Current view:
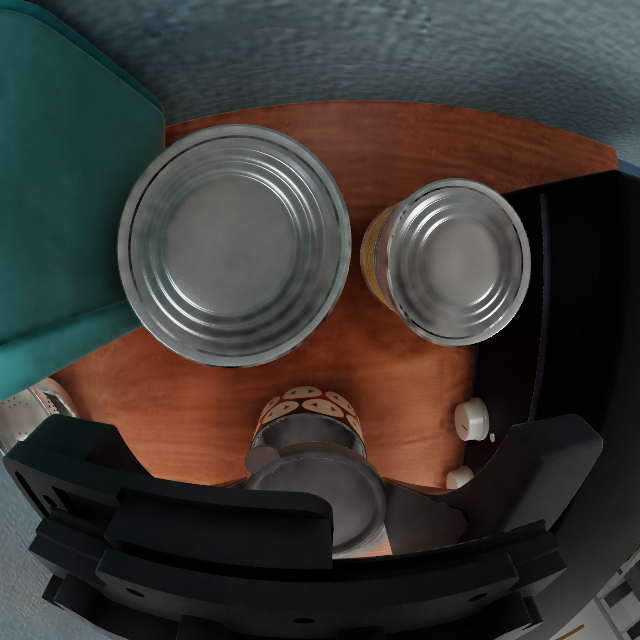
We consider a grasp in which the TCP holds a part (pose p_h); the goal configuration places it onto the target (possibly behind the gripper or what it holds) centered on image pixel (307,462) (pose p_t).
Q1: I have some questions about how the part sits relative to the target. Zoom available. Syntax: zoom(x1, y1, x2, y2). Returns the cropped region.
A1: zoom(180, 340, 430, 590)
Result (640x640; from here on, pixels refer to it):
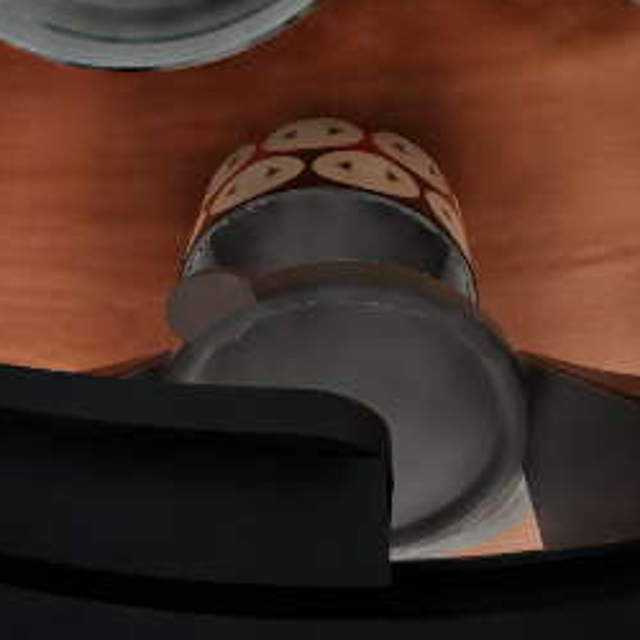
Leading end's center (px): (344, 411)
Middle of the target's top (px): (326, 313)
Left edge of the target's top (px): (176, 304)
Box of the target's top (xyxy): [177, 184, 478, 415]
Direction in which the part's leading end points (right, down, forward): [0.00, -0.06, 1.00]
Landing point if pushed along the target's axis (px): (345, 331)
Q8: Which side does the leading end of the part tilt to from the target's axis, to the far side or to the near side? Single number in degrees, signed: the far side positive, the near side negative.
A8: 9
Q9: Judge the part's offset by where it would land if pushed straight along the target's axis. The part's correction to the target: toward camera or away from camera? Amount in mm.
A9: Toward camera, 4.9 mm.
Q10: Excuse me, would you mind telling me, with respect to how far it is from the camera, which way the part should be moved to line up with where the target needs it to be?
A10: Nearer the camera
